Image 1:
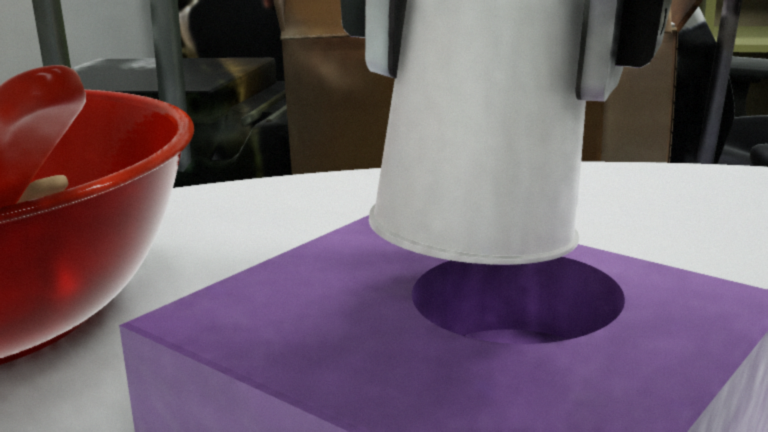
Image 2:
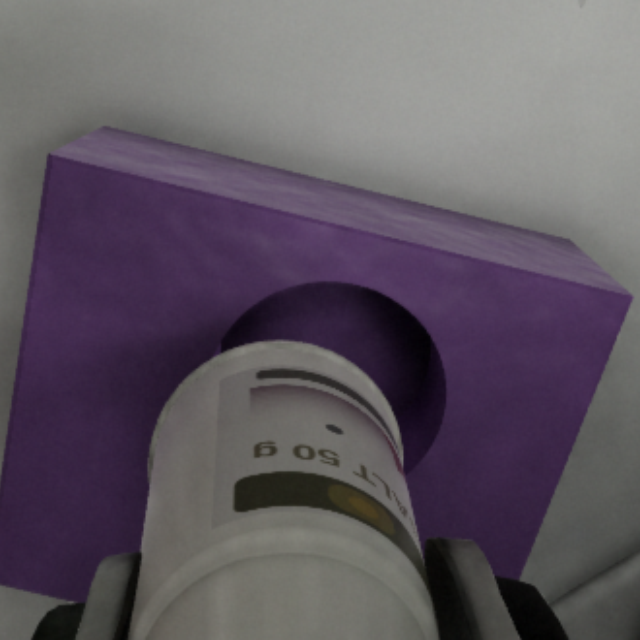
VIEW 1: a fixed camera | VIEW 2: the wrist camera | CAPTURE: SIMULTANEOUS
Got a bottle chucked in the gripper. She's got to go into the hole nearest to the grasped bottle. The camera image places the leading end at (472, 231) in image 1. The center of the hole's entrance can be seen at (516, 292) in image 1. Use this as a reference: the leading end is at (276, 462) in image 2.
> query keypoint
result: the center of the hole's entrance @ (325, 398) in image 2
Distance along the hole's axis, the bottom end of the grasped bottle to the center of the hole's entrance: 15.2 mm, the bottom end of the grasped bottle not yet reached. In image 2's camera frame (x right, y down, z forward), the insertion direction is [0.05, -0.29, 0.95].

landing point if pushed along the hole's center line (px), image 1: (471, 294)
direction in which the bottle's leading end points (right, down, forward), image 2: [-0.02, -0.21, 0.98]
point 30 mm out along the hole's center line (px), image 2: (326, 487)
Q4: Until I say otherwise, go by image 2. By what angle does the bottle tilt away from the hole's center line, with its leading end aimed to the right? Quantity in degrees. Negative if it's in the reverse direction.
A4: -4
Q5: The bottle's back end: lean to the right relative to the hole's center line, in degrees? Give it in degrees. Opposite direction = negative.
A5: +4
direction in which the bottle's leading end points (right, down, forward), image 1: [-0.07, 0.95, 0.29]
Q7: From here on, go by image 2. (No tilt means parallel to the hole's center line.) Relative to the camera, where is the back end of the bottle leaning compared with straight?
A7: Toward the camera
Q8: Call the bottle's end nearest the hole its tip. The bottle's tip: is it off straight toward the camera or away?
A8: Away, by 5°.
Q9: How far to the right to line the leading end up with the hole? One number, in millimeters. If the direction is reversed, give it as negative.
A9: +8.8
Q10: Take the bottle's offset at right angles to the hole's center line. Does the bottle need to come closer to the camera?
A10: Yes.
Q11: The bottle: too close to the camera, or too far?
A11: Too far
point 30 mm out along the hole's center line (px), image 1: (520, 165)
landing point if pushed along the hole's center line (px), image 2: (280, 419)
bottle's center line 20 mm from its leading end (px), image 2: (277, 523)
